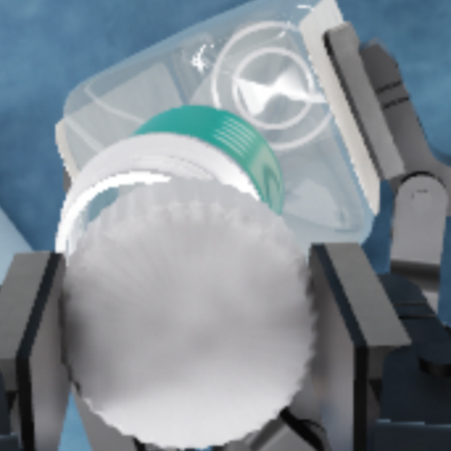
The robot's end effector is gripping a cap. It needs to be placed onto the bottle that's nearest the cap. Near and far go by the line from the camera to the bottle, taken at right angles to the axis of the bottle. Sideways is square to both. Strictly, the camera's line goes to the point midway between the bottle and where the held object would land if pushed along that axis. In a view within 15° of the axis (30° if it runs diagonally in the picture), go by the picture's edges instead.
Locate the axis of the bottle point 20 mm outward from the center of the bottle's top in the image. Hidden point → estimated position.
(114, 306)

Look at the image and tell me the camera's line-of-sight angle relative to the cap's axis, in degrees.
21°

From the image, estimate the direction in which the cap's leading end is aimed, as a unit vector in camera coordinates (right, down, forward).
[-0.03, -0.20, 0.98]

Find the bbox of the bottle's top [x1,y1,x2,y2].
[55, 173, 235, 349]

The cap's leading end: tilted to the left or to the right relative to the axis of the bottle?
left

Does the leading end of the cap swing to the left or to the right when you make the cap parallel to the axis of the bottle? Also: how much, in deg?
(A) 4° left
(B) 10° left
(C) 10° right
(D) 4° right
C

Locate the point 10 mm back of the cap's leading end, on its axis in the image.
(188, 320)

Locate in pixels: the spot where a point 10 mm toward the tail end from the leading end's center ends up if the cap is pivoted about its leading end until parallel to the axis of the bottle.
(174, 319)

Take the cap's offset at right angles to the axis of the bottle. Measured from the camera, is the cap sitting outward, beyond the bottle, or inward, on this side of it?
Inward

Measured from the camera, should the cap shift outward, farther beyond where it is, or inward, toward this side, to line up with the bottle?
Outward

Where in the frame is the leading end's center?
(187, 295)

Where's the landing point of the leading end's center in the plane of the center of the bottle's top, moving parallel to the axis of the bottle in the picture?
(204, 264)

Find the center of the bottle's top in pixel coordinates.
(144, 263)
